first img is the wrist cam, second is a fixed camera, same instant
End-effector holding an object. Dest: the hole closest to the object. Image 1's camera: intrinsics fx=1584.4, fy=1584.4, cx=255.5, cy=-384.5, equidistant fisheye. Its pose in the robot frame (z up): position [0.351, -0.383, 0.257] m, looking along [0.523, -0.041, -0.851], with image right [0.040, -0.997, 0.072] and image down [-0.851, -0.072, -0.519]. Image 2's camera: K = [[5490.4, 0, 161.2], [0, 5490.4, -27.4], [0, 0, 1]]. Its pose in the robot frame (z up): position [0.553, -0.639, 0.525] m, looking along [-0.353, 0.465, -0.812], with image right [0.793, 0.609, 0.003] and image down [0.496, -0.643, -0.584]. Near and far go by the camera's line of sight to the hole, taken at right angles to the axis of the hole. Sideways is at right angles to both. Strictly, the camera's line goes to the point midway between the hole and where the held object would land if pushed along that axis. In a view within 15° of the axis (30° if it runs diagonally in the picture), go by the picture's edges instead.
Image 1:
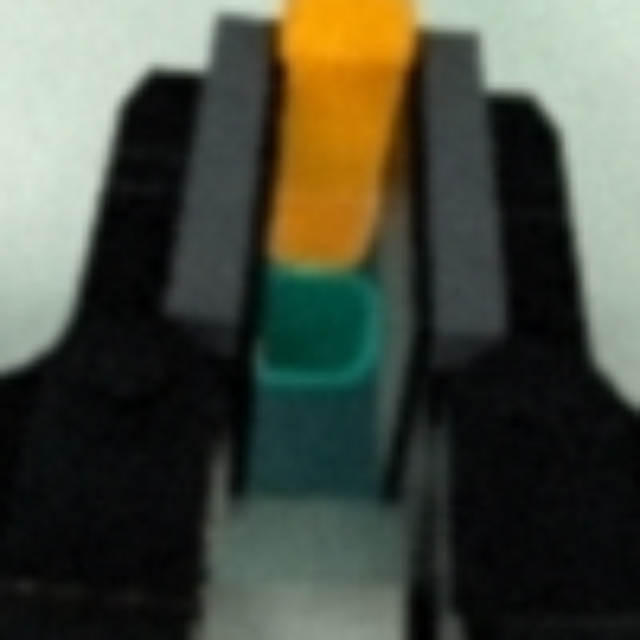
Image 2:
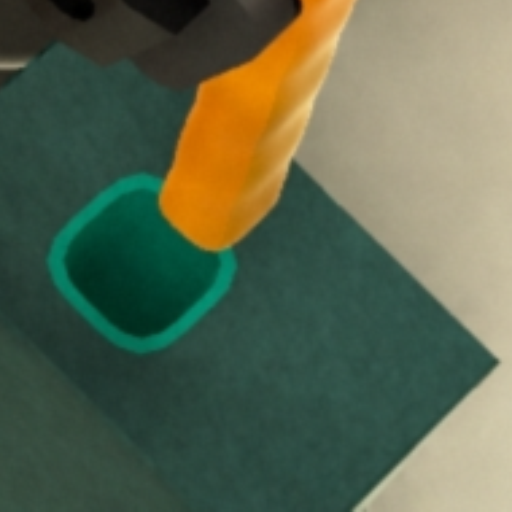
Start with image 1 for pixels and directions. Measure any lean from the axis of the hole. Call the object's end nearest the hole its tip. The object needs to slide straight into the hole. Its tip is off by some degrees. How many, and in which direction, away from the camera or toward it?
9 degrees, away from the camera.

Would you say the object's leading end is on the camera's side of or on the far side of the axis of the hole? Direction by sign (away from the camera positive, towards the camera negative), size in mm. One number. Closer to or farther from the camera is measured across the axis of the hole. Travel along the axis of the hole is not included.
2

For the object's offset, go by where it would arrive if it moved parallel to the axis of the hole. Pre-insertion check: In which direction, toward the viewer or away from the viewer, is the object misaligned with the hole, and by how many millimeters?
Away from the viewer, 2 mm

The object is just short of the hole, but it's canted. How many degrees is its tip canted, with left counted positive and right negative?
+3°

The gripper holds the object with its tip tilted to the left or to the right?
The tip is tilted to the left.

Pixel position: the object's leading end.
x=317, y=233

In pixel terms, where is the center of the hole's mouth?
x=302, y=324

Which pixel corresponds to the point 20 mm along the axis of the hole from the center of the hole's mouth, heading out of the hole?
x=299, y=251

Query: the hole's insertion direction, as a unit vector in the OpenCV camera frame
[0.04, 0.77, 0.64]

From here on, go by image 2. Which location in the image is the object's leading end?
x=215, y=204

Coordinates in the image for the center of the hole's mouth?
x=142, y=262

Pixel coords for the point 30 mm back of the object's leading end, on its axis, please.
x=274, y=46

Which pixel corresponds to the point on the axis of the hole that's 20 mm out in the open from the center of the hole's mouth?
x=209, y=175

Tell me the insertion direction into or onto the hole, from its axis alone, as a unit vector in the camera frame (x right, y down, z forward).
[-0.33, 0.47, 0.82]

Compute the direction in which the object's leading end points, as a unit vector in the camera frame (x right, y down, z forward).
[-0.18, 0.53, 0.83]

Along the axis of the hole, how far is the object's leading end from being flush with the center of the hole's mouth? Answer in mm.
20 mm

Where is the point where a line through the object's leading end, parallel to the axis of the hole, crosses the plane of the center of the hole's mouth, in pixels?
x=148, y=290

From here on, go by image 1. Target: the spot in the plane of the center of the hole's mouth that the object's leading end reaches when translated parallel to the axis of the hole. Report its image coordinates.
x=318, y=307
